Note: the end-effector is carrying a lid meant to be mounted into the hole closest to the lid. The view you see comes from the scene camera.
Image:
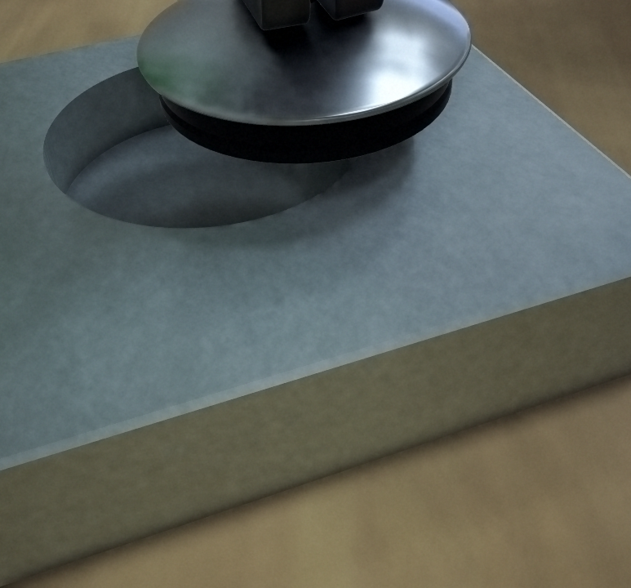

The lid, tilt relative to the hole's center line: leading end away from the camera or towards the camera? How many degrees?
Towards, 1 deg

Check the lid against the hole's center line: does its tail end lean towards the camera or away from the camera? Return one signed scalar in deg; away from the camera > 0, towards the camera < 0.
1

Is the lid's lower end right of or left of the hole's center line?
Right

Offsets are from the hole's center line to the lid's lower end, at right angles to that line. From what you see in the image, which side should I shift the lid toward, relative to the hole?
The left

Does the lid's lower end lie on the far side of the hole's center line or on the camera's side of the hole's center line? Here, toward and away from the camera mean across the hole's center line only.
Camera's side

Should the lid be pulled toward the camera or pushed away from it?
pushed

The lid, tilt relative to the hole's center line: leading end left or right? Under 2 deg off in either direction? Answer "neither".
neither

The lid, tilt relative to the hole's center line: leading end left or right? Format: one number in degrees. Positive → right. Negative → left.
1
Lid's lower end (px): (304, 85)
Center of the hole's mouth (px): (204, 129)
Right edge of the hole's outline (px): (364, 118)
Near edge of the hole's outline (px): (203, 227)
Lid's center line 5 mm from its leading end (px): (303, 56)
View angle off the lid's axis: 62 deg
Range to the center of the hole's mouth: 15.6 cm
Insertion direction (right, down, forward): [0.05, 0.74, 0.67]
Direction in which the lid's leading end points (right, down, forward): [0.06, 0.75, 0.66]
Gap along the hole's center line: 9.5 mm
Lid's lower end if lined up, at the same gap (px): (199, 78)
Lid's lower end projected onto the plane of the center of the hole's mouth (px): (305, 136)
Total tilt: 1 deg
